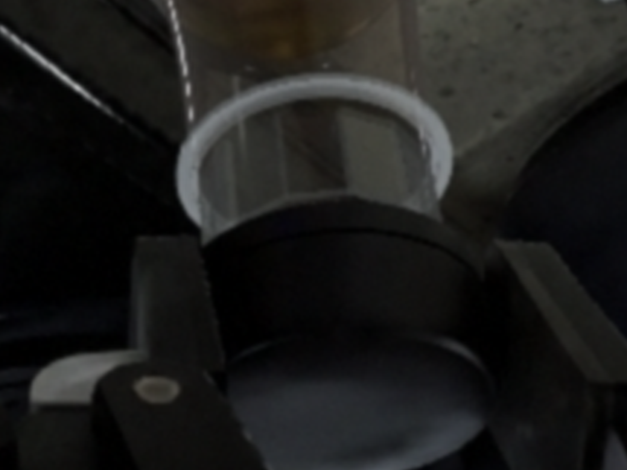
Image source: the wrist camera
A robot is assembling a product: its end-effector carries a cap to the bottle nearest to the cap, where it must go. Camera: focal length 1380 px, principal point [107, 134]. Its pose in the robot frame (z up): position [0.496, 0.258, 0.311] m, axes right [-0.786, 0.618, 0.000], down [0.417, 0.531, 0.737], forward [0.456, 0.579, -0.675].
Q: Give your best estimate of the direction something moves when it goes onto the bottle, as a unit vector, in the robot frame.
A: [0.00, 0.00, -1.00]

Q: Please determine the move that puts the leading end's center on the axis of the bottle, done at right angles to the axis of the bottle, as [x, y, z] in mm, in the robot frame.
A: [2.7, 6.0, 0.0]

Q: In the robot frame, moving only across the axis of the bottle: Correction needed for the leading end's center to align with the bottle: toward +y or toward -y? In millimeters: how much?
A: +y, 6.0 mm

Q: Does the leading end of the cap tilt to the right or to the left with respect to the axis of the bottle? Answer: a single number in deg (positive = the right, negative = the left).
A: -0.3

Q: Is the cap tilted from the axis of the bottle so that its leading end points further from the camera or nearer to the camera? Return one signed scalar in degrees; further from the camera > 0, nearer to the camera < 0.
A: -1.5

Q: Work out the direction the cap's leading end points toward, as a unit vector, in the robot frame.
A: [-0.01, -0.03, -1.00]

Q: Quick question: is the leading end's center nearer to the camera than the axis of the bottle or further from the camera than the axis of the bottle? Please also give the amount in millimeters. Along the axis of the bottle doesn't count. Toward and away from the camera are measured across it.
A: Nearer, 6.6 mm

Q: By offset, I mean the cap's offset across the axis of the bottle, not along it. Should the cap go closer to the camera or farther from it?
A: Farther

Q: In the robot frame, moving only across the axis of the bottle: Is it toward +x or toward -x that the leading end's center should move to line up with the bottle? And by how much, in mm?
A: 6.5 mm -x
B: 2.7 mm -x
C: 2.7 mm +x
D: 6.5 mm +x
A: C
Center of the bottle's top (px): [324, 266]
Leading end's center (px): [324, 289]
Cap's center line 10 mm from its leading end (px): [334, 357]
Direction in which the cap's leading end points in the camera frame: [-0.01, -0.75, 0.66]
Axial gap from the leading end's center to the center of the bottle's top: 8.5 mm
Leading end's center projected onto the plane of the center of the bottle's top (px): [318, 236]
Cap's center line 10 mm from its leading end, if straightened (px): [333, 355]
